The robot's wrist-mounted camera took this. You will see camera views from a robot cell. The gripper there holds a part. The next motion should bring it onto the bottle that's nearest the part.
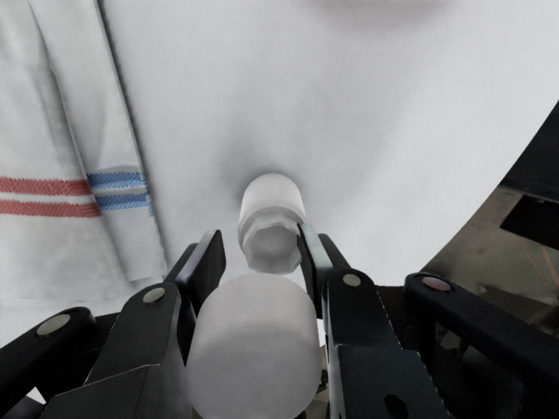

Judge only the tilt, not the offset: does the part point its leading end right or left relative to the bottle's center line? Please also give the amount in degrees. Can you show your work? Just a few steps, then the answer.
Leading end at (257, 328)
10 mm back along its center line: (256, 365)
If it were straight, that would be at (256, 367)
The difference has a component of 0.2 px right
At about 4.48 px/mm, that's 0.2 / 4.48 = 0.0 mm
Its back end leans asin(0.0 / 10) = 0° that way
Final answer: 0°
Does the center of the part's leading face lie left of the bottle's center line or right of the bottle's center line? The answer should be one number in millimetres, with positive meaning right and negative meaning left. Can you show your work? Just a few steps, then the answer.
Leading end at (257, 328), bottle at (274, 251)
Gap along the axis ≈ 34.3 mm
Pushed straight on, it lands at (260, 257)
Its miss has a component of 14.2 px left
Scale that way ≈ 2.3 px/mm
Offset = 14.2 / 2.3 = 6.2 mm
Final answer: -6.2
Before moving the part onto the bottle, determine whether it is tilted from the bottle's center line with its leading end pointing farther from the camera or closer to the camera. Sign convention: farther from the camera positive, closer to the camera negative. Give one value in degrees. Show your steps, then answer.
If it were straight, the part would be seen about 50° from end-on
It's seen about 45° from end-on
Its back end leans 50 - 45 = 5° closer to the camera, so its leading end points farther from the camera
Final answer: 5
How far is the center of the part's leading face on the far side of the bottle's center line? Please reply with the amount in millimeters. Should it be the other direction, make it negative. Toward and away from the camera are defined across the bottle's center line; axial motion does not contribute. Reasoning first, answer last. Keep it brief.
Leading end at (257, 328), bottle at (274, 251)
Gap along the axis ≈ 34.3 mm
Pushed straight on, it lands at (260, 257)
Its miss has a component of 5.9 px farther from the camera
Scale that way ≈ 1.99 px/mm
Offset = 5.9 / 1.99 = 3.0 mm
Final answer: 3.0
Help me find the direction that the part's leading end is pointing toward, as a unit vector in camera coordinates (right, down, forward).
[-0.07, -0.25, 0.97]
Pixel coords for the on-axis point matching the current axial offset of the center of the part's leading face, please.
(280, 318)
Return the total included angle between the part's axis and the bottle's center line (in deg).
5
